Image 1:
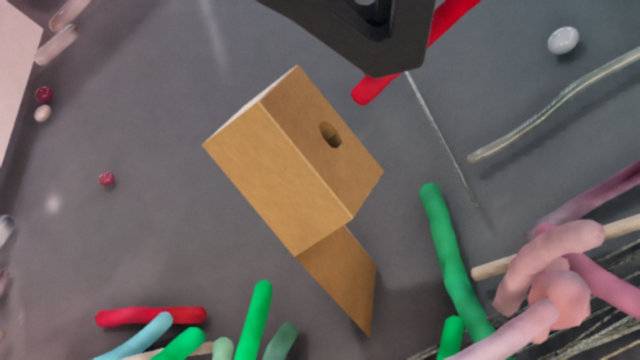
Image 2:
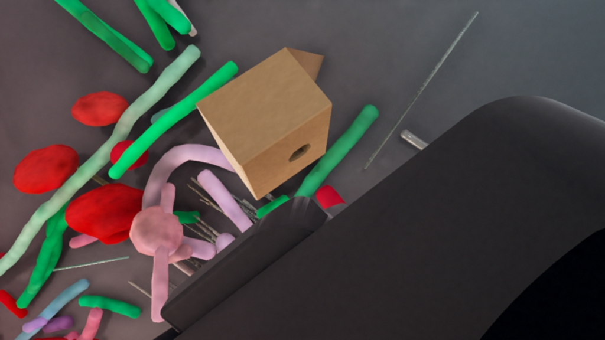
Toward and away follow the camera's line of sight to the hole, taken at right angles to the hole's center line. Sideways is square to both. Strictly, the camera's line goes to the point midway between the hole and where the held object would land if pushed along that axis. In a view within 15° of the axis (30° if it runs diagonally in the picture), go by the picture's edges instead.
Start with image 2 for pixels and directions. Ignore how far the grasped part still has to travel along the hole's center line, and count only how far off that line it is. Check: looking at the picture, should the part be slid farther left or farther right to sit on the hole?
Farther right

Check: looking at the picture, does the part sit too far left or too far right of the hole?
Too far left

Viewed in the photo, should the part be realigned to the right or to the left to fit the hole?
Right

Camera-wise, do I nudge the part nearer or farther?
farther

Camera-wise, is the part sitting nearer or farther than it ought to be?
nearer

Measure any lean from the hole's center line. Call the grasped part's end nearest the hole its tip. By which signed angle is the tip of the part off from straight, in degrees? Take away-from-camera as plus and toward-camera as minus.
+6°

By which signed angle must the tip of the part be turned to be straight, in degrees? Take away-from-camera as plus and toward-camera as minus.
-6°
